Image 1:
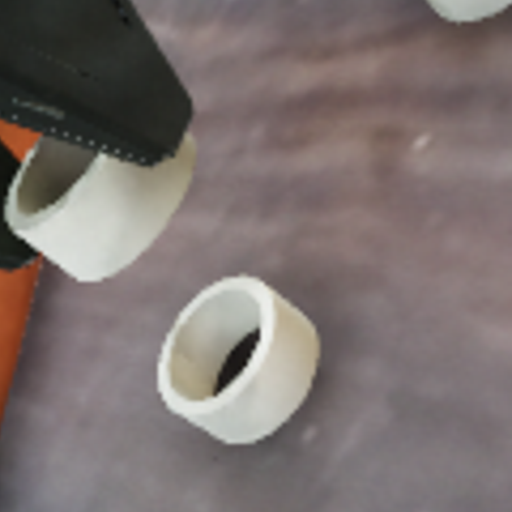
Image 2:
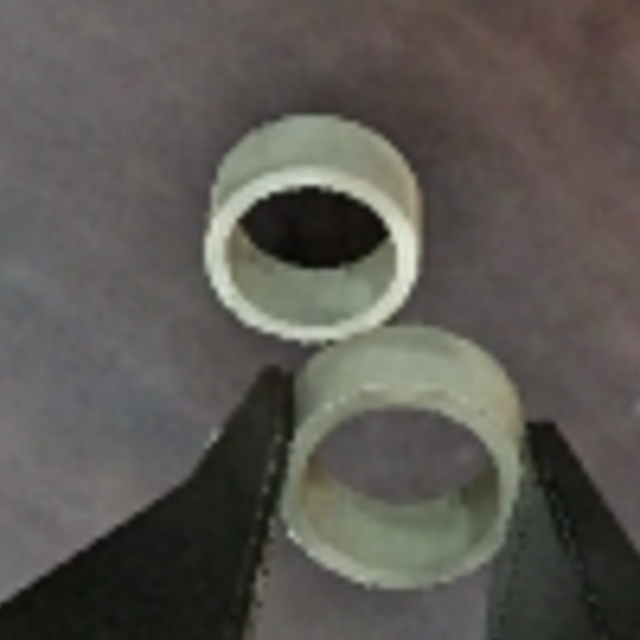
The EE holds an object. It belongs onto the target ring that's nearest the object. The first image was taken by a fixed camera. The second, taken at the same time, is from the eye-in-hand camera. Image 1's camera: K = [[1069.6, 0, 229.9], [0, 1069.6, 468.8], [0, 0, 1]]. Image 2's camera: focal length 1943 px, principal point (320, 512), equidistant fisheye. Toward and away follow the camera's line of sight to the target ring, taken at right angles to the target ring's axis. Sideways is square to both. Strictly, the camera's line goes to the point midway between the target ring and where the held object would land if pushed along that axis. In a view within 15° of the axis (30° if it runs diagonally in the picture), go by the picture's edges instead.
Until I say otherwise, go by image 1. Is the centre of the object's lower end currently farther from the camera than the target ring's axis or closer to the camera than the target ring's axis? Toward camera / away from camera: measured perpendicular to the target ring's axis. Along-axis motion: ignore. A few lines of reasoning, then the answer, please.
Image 1: leading end at (131, 206), target ring at (213, 344)
Image 2: leading end at (403, 425), target ring at (311, 258)
Let g be the gap along the axis, d the offset away from image 1's camera, and s the offset downward in image 1
s ≈ -8.0 mm
In image 1 it looks 16.9 mm out along the axis: 0.79 g + 0.61 d + 0.02 s = 16.9
In image 2 it looks 14.1 mm out along the axis: 0.58 g - 0.68 d + 0.45 s = 14.1
Solving: g = 25.1 mm, d = -4.6 mm
So: Closer
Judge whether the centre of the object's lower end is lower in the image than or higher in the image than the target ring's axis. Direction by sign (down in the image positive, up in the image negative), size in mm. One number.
-8.0
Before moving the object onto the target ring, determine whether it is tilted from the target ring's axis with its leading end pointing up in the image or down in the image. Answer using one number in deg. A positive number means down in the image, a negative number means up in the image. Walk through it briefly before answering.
Leading end at (131, 206)
10 mm back along its center line: (66, 152)
If it were straight, that would be at (67, 158)
The difference has a component of 4.7 px up in the image
At about 9.12 px/mm, that's 4.7 / 9.12 = 0.5 mm
Its tail end leans asin(0.5 / 10) = 3° that way, so its leading end points down in the image
So: 3
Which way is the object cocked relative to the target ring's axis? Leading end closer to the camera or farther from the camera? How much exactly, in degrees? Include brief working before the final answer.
If it were straight, the object would be seen about 60° from end-on
It's seen about 66° from end-on
Its tail end leans 66 - 60 = 6° farther from the camera, so its leading end points closer to the camera
So: Closer, 6°
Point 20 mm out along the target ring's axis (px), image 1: (107, 272)
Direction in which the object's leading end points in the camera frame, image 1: [0.67, 0.46, 0.59]
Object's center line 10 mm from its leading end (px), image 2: (401, 490)
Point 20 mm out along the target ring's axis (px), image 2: (301, 385)
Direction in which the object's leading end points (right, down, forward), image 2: [0.05, -0.59, 0.81]
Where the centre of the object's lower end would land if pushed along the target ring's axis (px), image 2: (405, 261)
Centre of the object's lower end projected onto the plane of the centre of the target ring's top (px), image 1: (265, 307)
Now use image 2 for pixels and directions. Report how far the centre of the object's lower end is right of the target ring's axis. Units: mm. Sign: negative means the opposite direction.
9.3
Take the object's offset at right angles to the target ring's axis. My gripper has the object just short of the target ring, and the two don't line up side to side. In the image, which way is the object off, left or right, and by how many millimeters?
Right, 9.3 mm
